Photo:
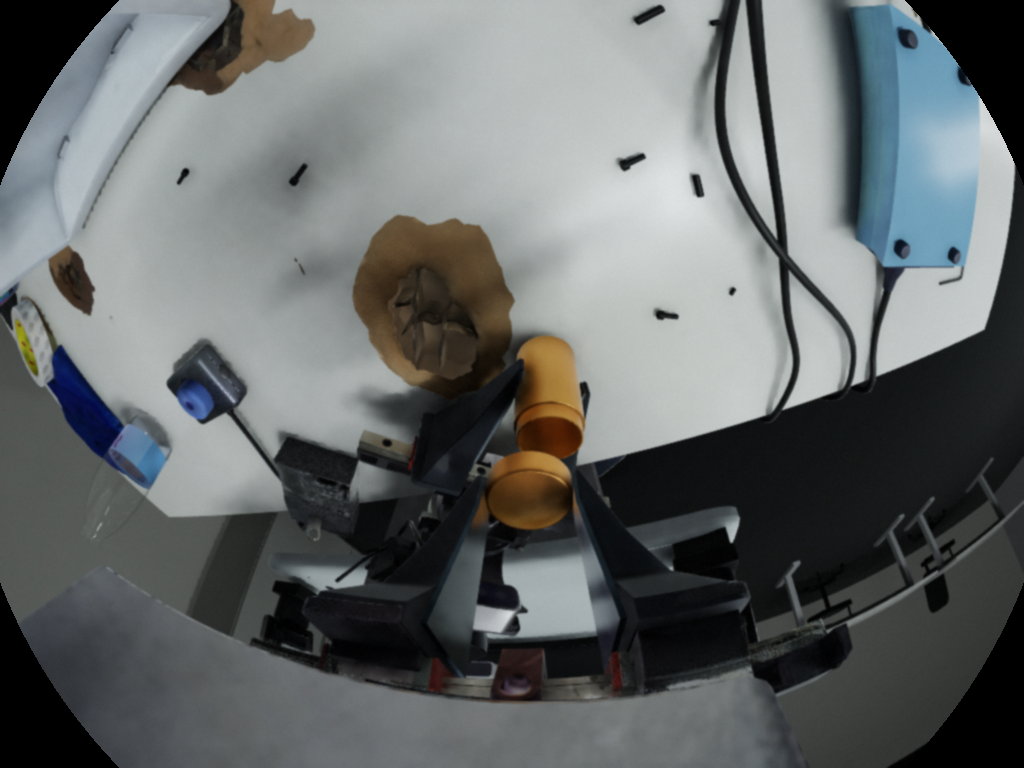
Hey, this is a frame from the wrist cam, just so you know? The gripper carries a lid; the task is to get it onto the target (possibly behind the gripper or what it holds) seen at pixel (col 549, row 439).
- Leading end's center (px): (529, 484)
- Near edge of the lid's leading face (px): (528, 450)
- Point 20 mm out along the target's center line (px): (551, 475)
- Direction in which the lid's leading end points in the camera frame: [0.04, -0.47, 0.88]
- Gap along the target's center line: 27.7 mm
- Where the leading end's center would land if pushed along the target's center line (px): (530, 432)

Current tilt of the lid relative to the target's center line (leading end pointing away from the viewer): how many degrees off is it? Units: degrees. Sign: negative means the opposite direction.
12

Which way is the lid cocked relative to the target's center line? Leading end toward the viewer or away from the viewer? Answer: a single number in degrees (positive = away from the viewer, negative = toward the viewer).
12

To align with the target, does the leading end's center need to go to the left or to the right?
Right

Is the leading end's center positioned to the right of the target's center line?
No

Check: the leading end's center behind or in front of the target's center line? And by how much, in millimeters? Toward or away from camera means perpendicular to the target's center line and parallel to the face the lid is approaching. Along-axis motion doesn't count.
5.4 mm in front

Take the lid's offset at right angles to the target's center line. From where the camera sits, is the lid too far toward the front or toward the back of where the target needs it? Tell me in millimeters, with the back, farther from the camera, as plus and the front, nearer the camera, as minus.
-5.4 mm
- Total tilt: 12 deg
